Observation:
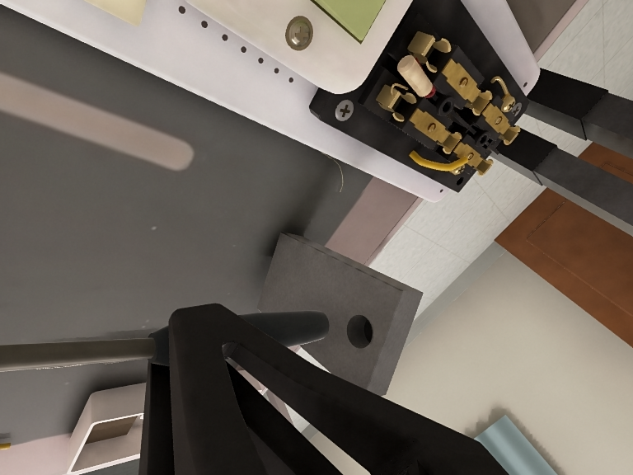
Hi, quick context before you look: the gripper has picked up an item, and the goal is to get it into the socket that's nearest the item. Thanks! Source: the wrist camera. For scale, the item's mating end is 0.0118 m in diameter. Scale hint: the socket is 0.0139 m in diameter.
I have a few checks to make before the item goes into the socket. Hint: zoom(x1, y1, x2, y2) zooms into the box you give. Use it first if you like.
zoom(260, 220, 440, 400)
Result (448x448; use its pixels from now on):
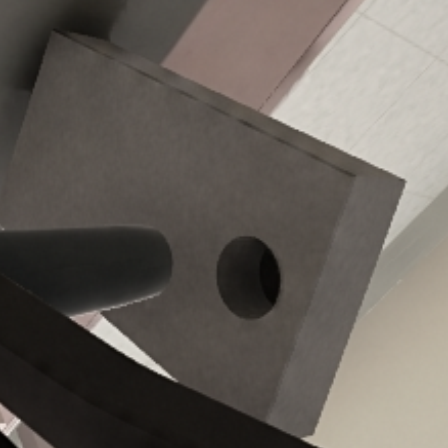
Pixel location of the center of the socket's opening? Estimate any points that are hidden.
(247, 277)
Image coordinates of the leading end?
(154, 260)
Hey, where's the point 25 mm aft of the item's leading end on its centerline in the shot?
(33, 274)
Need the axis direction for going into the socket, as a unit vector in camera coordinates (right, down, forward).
[0.71, 0.16, 0.69]
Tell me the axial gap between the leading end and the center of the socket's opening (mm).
21 mm
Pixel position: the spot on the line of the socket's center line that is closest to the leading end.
(164, 282)
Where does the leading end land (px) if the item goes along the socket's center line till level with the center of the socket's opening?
(237, 257)
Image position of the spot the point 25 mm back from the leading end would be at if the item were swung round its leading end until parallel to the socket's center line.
(26, 264)
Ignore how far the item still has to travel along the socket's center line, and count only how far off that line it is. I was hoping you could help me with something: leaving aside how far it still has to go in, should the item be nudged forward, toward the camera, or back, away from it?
forward
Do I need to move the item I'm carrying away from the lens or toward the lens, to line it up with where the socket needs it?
I need to move it toward the lens.
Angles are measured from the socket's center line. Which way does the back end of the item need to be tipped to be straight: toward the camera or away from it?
The back end needs to be tipped away from the camera.
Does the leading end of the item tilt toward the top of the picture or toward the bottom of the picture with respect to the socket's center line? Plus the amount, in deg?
up, 3°
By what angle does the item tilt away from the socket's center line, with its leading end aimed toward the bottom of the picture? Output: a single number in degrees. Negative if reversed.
-3
